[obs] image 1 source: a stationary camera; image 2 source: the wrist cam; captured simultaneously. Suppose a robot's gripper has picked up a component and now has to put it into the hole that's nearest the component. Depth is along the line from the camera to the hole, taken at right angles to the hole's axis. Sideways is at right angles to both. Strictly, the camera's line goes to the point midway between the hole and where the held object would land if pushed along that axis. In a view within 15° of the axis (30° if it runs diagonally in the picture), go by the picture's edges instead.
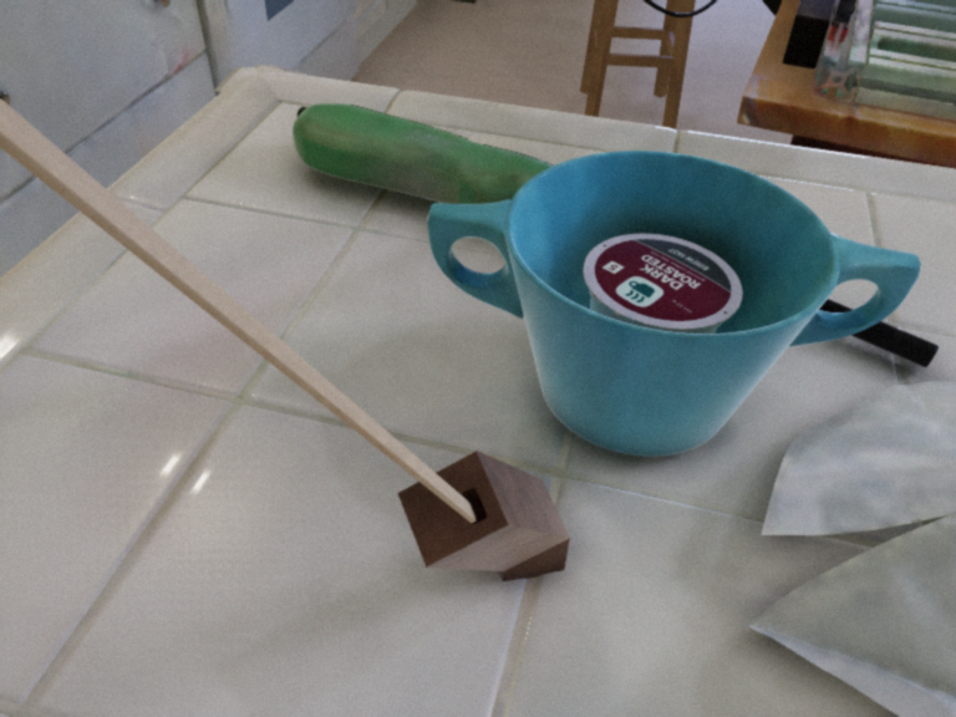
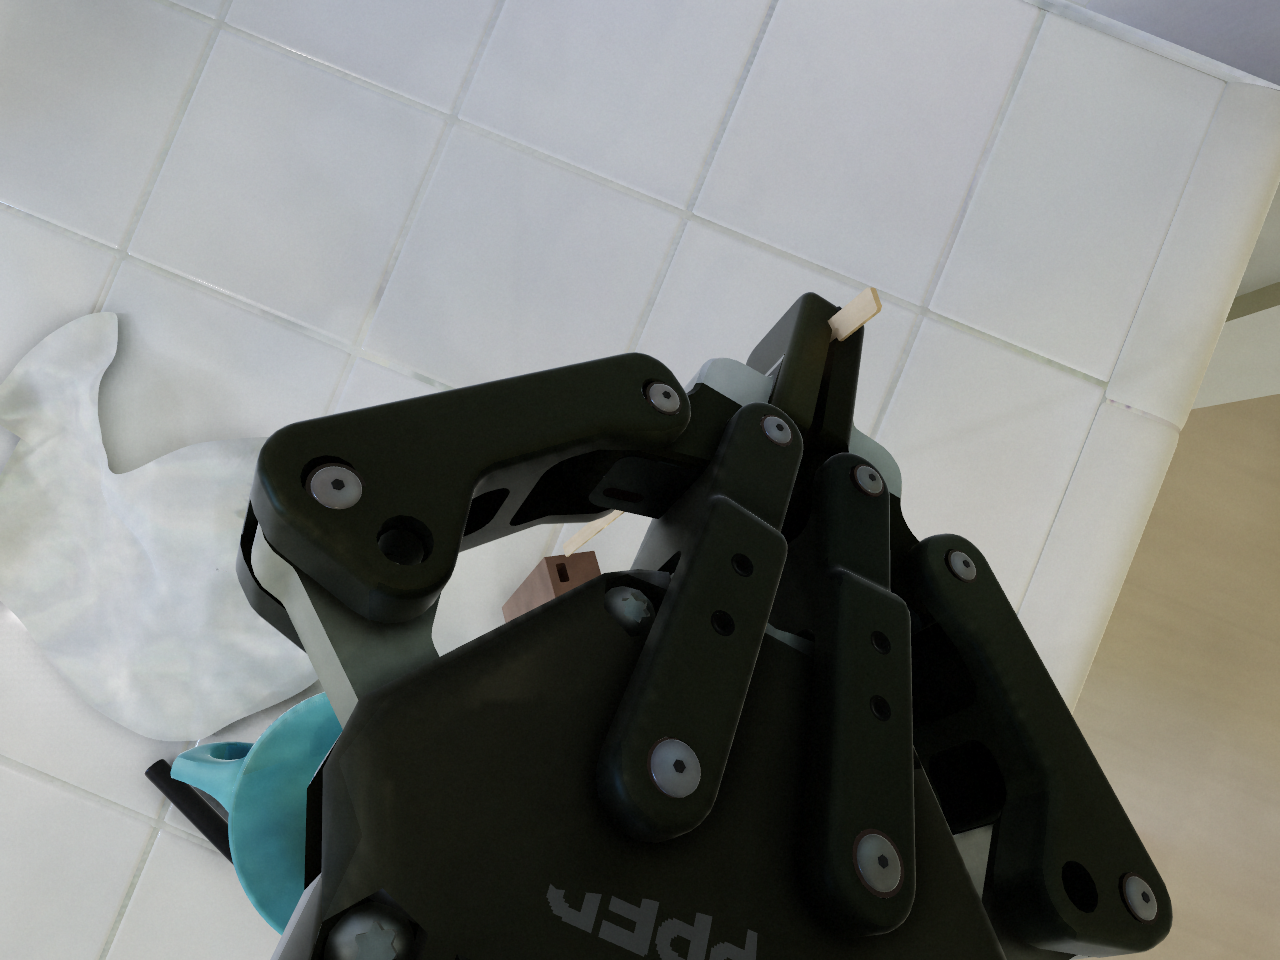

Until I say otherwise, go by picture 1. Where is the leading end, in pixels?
(470, 512)
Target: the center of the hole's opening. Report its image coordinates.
(473, 505)
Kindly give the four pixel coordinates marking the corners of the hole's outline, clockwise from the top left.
(459, 494), (474, 486), (488, 517), (472, 525)
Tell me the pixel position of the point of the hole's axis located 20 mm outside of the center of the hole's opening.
(437, 496)
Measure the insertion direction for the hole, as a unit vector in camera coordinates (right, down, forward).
[0.34, 0.26, 0.90]
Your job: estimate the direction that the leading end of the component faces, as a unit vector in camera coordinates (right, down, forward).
[0.31, 0.43, 0.85]
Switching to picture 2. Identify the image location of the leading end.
(565, 550)
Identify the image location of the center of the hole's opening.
(562, 572)
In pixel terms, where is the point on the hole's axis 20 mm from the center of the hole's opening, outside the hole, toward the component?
(582, 550)
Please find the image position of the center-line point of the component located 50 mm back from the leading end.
(613, 511)
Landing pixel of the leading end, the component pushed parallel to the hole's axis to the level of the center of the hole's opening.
(553, 563)
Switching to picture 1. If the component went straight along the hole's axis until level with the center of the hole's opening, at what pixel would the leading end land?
(490, 517)
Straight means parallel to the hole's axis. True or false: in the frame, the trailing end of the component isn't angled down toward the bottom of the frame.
True
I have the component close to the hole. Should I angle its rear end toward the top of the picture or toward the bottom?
Bottom
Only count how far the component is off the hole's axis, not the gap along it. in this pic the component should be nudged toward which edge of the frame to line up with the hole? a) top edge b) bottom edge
a
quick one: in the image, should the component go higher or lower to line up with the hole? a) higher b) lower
a
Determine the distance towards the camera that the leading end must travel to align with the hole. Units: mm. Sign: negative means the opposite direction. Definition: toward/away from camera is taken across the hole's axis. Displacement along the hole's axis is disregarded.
-4.3
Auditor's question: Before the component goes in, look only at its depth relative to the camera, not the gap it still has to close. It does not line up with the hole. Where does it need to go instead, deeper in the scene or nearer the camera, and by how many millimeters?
Deeper in the scene, 4.3 mm
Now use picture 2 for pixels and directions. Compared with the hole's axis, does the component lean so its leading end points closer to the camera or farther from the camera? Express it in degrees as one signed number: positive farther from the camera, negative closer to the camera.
+10
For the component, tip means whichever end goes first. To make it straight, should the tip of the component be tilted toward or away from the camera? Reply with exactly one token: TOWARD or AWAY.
TOWARD
